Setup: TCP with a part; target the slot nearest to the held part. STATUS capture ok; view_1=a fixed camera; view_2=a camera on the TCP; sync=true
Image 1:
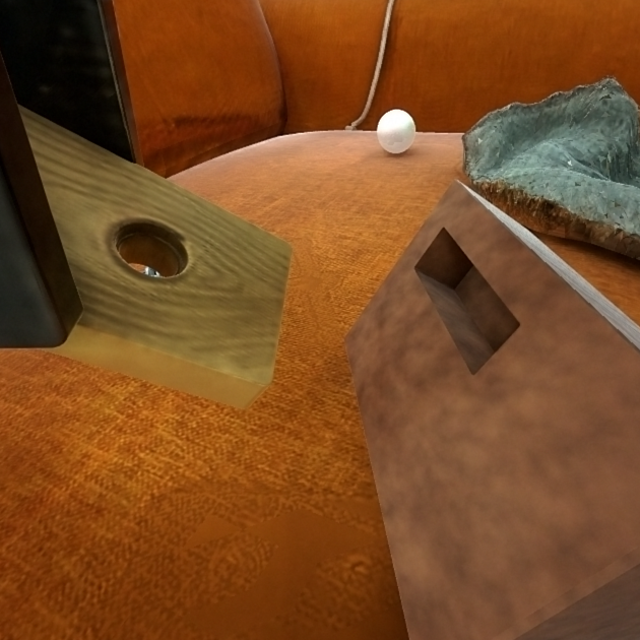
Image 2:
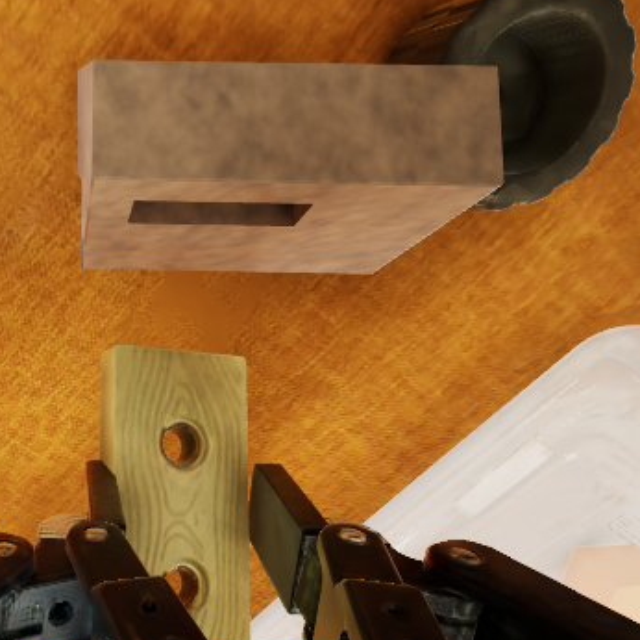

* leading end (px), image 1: [273, 320]
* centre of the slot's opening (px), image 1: [456, 290]
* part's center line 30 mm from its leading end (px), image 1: [116, 255]
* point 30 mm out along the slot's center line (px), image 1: [328, 220]
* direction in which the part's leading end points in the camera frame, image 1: [0.81, 0.34, 0.48]
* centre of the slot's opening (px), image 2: [216, 214]
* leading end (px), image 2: [173, 354]
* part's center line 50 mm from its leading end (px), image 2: [174, 539]
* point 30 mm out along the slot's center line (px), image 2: [217, 338]
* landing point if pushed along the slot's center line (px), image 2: [174, 254]
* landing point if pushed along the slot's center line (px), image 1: [382, 363]
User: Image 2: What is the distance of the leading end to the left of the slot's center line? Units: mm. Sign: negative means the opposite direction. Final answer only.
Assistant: 10.7
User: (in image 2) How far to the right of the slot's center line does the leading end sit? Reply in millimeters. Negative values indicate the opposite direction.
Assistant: -10.7
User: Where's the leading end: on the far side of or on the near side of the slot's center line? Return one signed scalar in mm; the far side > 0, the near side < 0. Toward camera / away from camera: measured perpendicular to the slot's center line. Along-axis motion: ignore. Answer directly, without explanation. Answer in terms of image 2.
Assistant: 24.0
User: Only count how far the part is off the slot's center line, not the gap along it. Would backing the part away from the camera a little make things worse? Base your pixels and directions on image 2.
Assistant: Yes
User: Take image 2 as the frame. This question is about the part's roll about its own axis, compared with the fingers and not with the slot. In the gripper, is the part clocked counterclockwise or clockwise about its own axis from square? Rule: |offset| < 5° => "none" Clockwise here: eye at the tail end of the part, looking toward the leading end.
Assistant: clockwise
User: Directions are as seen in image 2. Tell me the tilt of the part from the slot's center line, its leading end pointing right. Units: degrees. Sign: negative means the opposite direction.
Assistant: 0
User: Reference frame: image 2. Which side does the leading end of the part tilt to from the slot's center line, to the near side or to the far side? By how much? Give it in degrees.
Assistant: far side, 1°
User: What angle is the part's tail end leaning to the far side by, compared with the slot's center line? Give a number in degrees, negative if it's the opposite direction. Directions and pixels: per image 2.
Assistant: -1
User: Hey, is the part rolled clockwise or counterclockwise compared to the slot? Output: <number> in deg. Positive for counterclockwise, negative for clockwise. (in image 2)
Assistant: -17
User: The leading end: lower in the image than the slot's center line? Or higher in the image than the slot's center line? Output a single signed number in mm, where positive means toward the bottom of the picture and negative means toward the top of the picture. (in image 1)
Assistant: 21.3
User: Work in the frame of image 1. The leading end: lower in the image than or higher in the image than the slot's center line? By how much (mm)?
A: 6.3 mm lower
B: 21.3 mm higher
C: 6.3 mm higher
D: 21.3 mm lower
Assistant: D
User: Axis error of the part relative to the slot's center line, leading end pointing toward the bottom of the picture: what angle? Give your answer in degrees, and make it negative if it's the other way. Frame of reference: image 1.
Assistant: 1
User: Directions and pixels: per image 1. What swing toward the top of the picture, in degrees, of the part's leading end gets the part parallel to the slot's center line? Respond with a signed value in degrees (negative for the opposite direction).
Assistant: 1
